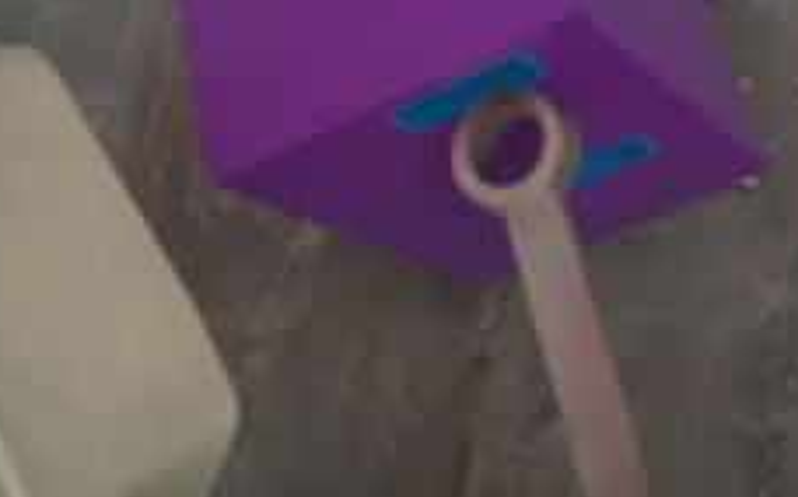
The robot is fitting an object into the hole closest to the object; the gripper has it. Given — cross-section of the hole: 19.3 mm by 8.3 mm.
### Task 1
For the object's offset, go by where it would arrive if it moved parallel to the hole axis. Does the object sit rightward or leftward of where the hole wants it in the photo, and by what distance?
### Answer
Rightward, 4 mm

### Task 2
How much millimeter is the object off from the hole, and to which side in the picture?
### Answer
4 mm to the right

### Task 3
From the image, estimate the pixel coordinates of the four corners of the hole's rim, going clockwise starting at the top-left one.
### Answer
[391, 113], [516, 54], [542, 73], [421, 130]

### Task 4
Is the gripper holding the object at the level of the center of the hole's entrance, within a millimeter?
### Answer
yes

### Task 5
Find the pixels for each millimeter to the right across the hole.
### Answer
7.5

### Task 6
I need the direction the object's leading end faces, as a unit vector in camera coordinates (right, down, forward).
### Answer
[-0.25, -0.81, 0.53]

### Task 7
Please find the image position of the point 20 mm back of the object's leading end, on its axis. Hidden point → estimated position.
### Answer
[540, 231]

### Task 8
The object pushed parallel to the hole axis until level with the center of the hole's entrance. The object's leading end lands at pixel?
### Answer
[497, 90]

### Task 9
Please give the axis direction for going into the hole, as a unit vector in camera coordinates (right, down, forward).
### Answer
[-0.24, -0.82, 0.52]

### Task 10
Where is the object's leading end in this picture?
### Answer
[498, 95]

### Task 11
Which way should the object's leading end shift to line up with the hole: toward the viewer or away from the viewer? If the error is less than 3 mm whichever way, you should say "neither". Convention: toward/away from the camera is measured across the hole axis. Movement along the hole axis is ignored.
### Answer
neither

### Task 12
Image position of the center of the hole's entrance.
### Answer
[467, 93]
